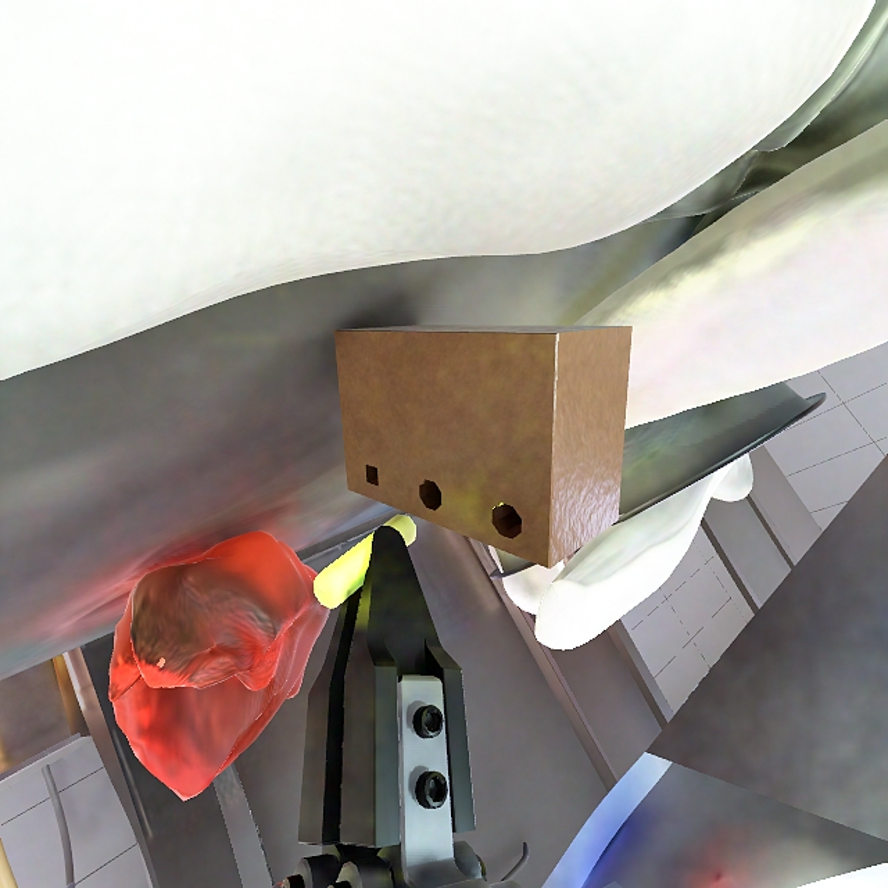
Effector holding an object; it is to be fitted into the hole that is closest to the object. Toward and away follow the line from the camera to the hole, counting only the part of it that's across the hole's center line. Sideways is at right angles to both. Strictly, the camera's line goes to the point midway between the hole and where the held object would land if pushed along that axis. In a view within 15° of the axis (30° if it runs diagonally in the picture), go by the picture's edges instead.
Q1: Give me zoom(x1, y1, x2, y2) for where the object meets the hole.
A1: zoom(310, 400, 520, 610)
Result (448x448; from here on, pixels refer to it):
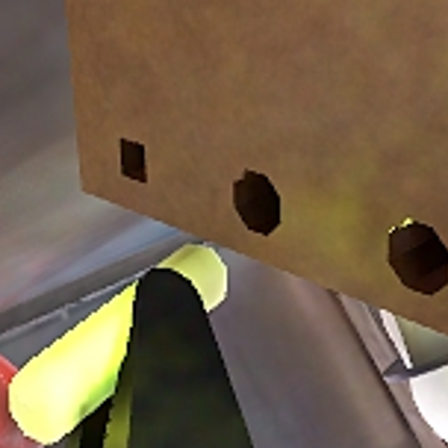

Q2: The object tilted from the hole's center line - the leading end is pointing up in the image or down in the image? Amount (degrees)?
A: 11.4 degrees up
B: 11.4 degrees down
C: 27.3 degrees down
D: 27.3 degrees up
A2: A

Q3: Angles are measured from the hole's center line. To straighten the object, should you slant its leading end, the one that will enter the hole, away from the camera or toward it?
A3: toward

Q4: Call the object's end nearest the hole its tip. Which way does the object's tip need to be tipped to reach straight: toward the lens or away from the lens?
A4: Toward the lens, by 4.5°.
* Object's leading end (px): (206, 268)
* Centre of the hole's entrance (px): (256, 202)
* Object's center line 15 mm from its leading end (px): (125, 332)
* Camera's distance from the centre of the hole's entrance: 13.7 cm
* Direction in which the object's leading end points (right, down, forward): [0.56, -0.36, 0.75]
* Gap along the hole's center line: 11.4 mm
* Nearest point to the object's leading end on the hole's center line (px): (191, 228)
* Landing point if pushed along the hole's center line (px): (270, 240)
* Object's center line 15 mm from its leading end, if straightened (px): (109, 310)
